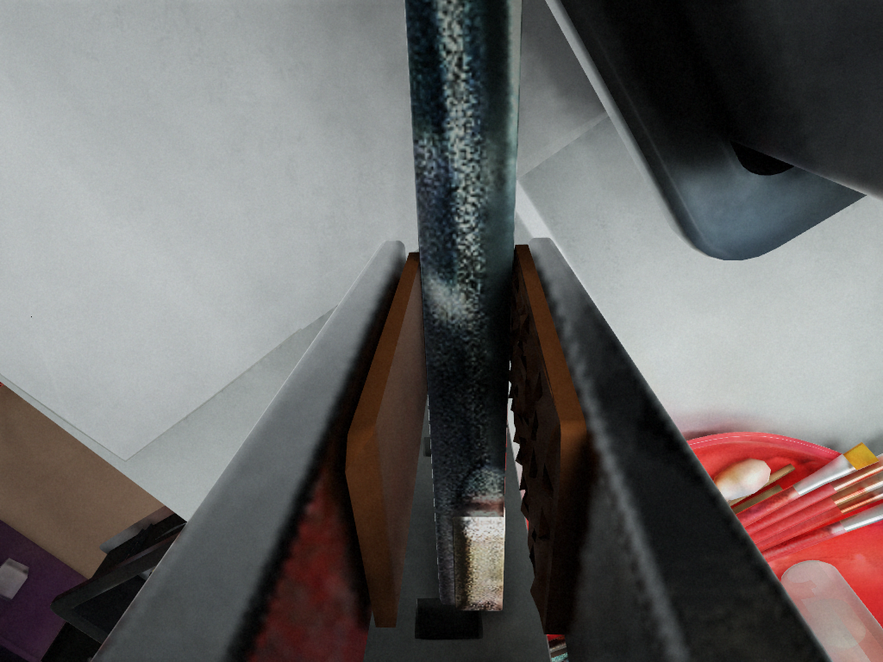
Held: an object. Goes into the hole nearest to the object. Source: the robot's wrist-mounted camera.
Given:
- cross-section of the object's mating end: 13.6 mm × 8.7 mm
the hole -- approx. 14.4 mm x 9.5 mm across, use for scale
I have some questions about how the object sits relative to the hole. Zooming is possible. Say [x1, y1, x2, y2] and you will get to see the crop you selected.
[300, 372, 590, 662]
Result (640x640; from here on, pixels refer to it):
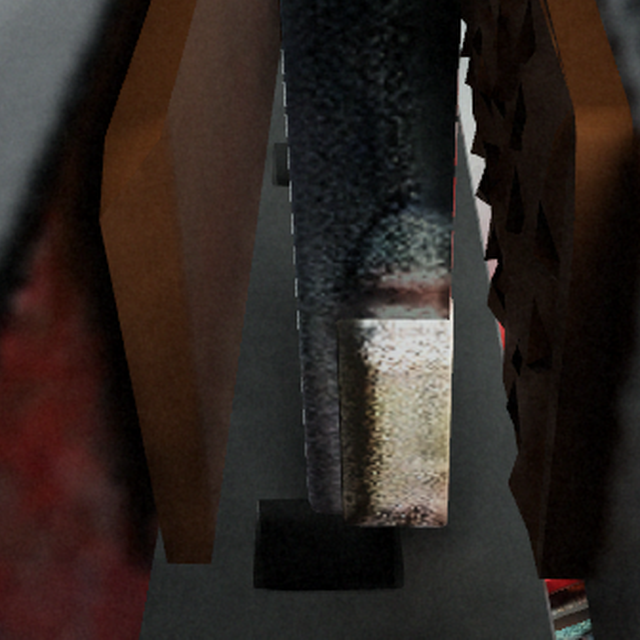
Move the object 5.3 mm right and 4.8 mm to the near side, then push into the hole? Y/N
No. That move goes the wrong way. Twist the object 2° counterclockwise, as seen from its tail end. Shift the object 5.3 mm left and 4.8 mm to the near side. Then slide it straight in.
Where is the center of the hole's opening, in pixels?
(328, 542)
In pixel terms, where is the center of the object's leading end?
(379, 492)
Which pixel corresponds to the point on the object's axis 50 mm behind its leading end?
(374, 90)
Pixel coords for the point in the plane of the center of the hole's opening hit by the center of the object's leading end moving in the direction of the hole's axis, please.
(379, 496)
